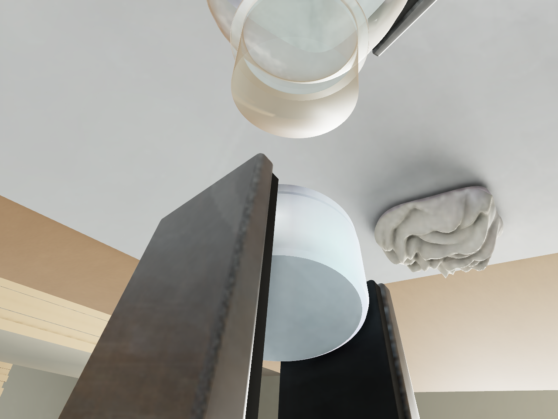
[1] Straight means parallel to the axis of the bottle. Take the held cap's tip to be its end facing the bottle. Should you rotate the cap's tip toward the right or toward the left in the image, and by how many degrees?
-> Toward the right, 3°
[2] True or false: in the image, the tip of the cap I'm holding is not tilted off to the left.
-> False
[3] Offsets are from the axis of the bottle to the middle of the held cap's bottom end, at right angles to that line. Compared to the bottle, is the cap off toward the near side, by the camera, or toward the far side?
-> Toward the far side, 17.0 mm.
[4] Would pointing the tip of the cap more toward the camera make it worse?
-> No
